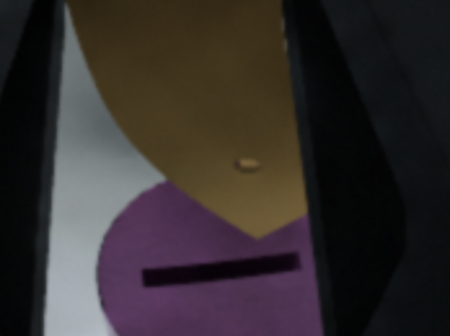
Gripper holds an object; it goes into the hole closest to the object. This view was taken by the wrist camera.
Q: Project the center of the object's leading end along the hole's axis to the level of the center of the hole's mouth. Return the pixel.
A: (250, 276)

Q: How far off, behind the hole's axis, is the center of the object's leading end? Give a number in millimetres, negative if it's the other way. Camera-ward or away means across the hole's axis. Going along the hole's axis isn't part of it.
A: -0.6

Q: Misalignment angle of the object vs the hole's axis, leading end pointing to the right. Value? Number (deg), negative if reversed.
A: 1

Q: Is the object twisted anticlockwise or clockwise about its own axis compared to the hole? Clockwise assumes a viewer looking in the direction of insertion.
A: clockwise

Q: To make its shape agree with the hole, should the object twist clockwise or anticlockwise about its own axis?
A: anticlockwise

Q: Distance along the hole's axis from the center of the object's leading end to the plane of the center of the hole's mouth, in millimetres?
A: 22.2 mm

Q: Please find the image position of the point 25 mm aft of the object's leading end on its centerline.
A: (264, 178)

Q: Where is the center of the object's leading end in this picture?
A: (257, 236)

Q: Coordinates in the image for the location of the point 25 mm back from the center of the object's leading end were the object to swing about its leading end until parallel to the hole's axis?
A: (266, 180)

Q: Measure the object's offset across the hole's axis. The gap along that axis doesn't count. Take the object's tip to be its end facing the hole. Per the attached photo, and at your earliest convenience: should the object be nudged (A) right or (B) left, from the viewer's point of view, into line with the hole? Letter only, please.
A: B

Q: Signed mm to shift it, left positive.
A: 6.0 mm

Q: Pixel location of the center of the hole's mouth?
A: (222, 270)

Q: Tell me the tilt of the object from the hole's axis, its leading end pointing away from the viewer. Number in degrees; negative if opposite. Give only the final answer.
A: -1
